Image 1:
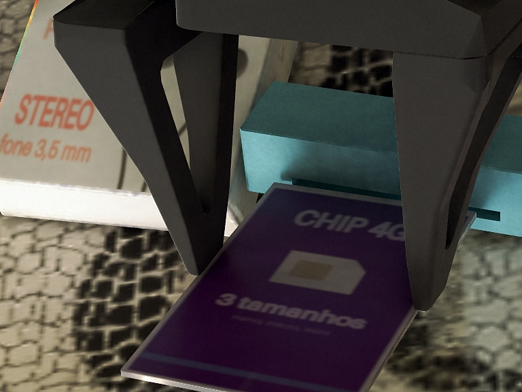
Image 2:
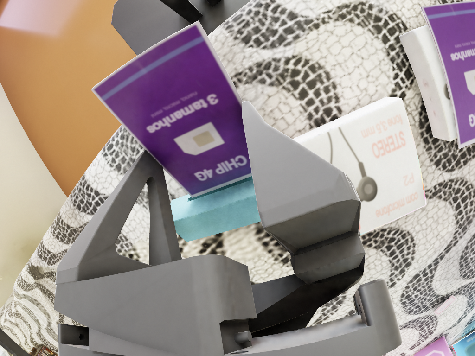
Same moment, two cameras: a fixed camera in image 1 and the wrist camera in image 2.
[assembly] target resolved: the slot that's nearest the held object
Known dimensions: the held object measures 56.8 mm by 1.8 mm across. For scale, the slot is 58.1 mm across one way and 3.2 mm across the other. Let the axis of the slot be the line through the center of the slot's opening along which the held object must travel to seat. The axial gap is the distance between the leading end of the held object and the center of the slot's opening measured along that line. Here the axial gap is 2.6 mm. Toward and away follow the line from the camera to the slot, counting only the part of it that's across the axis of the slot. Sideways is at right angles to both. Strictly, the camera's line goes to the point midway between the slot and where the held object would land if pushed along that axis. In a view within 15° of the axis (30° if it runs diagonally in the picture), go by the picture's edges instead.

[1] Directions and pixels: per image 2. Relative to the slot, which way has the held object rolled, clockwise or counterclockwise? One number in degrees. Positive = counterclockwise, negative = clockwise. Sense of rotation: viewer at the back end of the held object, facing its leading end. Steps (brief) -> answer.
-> Across its leading end, its midline runs from [192, 196] to [275, 166]
Matched to the slot, that would run from [192, 196] to [275, 167]
So it's rolled about 1° counterclockwise
Answer: 1
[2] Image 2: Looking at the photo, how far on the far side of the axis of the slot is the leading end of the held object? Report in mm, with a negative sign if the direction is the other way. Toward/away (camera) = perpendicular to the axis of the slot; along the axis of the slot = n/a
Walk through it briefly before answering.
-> Image 2: leading end at [231, 182], slot at [226, 186]
Image 1: leading end at [373, 199], slot at [393, 199]
Let g be the gap along the axis, d the offset away from image 2's camera, and s the offset to the right in image 2
s ≈ 4.1 mm
In image 2 it looks 0.4 mm out along the axis: 0.77 g + 0.63 d - 0.01 s = 0.4
In image 1 it looks -4.6 mm across the axis (right is positive): 0.76 d - 0.65 s = -4.6
Solving: g = 2.7 mm, d = -2.5 mm
Answer: -2.5
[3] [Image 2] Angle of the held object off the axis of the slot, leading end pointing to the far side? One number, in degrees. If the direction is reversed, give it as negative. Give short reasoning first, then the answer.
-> If it were straight, the held object would be seen about 51° from end-on
It's seen about 45° from end-on
Its back end leans 51 - 45 = 6° to the near side, so its leading end points to the far side
Answer: 6
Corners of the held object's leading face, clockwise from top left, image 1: [274, 182], [476, 211], [476, 217], [274, 187]
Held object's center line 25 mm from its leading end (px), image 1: [339, 247]
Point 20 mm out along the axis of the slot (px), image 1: [367, 243]
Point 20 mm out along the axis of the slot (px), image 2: [211, 164]
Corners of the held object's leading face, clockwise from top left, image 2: [192, 195], [274, 165], [275, 167], [192, 198]
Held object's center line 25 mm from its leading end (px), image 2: [212, 156]
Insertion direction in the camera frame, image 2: [0.41, 0.66, 0.63]
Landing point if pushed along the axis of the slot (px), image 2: [233, 185]
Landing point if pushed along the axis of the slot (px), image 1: [376, 193]
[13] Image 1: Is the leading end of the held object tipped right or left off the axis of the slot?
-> Right
